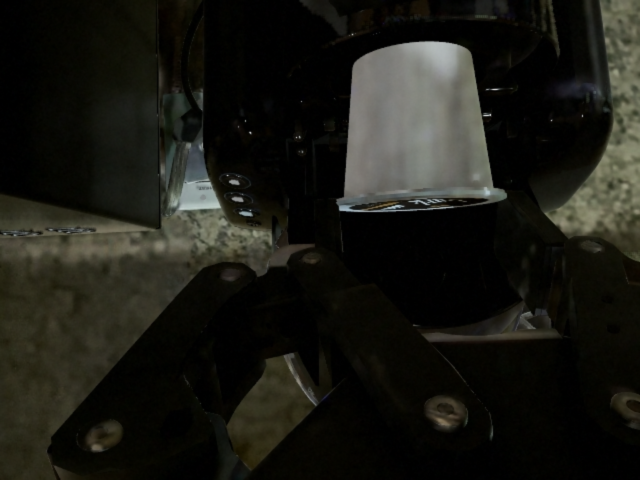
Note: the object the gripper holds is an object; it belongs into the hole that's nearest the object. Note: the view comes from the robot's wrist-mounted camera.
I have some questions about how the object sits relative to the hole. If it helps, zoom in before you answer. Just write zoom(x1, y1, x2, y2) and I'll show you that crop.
zoom(180, 0, 560, 380)
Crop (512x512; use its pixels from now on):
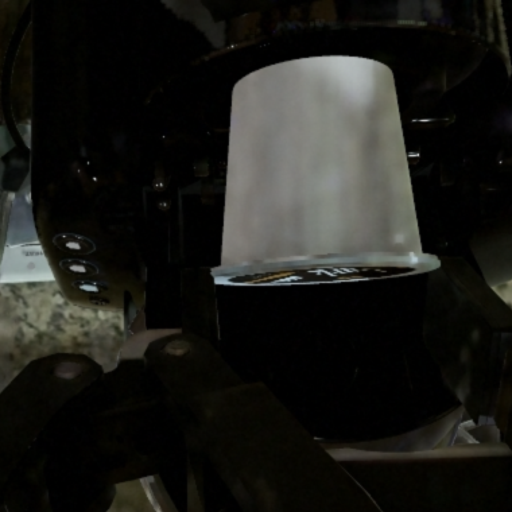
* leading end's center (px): (311, 86)
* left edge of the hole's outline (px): (233, 122)
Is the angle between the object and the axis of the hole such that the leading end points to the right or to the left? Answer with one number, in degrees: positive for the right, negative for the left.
0.9
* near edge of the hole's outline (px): (318, 77)
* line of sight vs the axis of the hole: 70.5°
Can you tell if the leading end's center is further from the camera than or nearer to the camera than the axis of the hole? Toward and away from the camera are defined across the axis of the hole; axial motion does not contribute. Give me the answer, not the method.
nearer
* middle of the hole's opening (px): (320, 112)
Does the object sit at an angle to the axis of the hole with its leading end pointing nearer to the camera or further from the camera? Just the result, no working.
nearer
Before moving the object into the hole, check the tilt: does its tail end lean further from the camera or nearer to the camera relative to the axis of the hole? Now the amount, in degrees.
3.0° further
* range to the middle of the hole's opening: 20.4 cm
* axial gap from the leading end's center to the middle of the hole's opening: 4.3 mm
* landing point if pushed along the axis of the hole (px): (310, 68)
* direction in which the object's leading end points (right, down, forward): [-0.05, -1.00, 0.02]
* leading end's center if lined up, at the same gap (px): (321, 127)
